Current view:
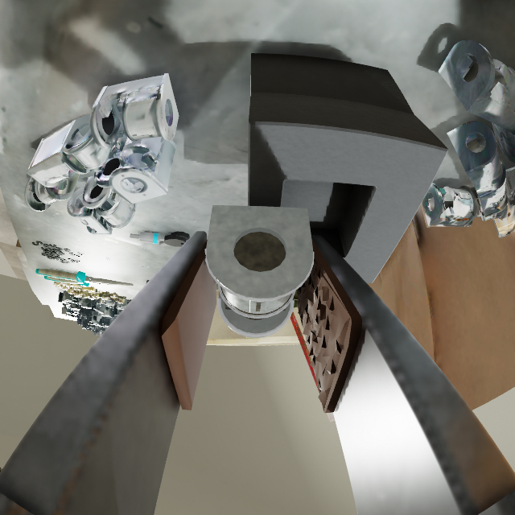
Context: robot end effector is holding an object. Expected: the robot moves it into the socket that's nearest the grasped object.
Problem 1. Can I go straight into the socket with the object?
Not yet. Swing the object's tail end 5° closer to the camera, pivoting on its leading end. Shift the object 23.6 mm right and 4.4 mm farther from the camera. Then push it straight in.
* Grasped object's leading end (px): (257, 242)
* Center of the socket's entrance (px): (321, 224)
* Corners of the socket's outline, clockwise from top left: (283, 179), (377, 186), (346, 257), (274, 256)
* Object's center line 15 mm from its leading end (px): (257, 280)
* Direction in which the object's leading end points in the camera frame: [0.01, -0.84, 0.54]
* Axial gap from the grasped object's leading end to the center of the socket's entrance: 9.5 mm
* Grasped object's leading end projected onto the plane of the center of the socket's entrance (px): (257, 223)
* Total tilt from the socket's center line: 5°
